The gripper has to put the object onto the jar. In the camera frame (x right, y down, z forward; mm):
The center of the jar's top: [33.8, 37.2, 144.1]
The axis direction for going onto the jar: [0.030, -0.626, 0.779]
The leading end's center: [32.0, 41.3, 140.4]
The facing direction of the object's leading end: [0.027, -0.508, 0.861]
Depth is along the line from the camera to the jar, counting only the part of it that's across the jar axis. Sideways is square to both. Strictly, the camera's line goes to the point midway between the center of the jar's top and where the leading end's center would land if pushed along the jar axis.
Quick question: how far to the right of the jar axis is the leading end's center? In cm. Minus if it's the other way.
-0.18
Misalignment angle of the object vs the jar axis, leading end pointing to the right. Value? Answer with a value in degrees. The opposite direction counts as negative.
-2
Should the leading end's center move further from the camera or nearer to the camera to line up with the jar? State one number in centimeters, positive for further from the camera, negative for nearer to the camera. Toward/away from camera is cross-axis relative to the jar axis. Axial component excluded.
-0.05
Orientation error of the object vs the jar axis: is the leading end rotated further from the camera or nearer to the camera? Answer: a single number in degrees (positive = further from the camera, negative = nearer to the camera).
+8
